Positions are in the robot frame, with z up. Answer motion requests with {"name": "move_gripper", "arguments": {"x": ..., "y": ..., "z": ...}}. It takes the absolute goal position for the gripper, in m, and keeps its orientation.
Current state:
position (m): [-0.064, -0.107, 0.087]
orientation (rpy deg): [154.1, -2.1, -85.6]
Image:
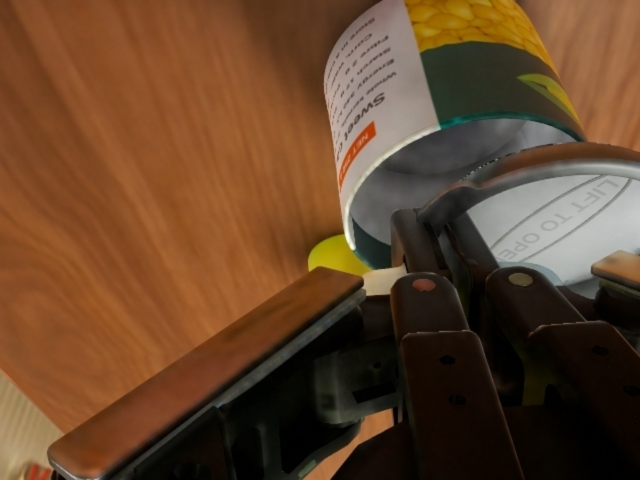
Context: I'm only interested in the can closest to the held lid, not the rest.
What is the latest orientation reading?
[154.1, -2.1, -85.6]
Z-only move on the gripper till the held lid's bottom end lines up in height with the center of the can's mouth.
{"name": "move_gripper", "arguments": {"x": -0.064, "y": -0.107, "z": 0.082}}
